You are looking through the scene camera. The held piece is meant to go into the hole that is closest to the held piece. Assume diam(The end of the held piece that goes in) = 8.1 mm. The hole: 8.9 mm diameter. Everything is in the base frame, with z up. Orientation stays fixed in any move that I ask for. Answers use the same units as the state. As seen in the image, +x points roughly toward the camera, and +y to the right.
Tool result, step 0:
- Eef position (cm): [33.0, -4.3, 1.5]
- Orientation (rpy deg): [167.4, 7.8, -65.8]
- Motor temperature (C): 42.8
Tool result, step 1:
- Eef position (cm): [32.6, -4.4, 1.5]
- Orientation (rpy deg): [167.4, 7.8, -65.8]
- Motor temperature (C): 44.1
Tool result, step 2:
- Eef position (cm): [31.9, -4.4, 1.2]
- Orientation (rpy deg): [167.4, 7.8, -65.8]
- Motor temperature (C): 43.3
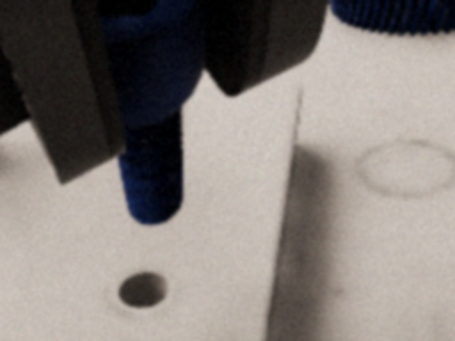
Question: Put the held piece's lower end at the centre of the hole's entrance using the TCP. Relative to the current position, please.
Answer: [0.0, -0.3, -1.6]
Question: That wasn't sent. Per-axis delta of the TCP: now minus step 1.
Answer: [-0.7, 0.0, -0.3]
